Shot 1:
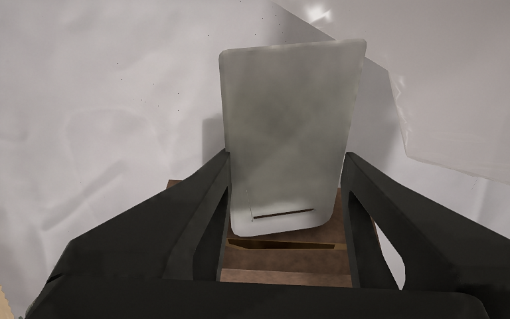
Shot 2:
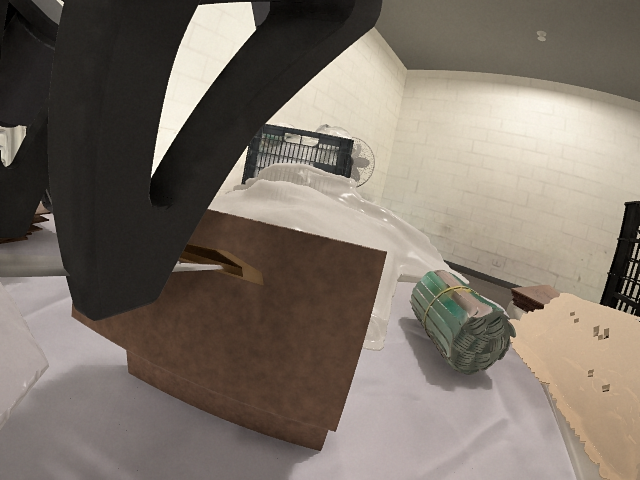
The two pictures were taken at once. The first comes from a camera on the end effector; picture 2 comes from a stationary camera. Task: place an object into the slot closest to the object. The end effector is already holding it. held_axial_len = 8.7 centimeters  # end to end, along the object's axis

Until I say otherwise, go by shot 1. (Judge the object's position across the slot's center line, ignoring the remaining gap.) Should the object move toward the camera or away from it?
toward
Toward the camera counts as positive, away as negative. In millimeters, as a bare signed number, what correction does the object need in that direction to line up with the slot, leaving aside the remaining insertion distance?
4.9
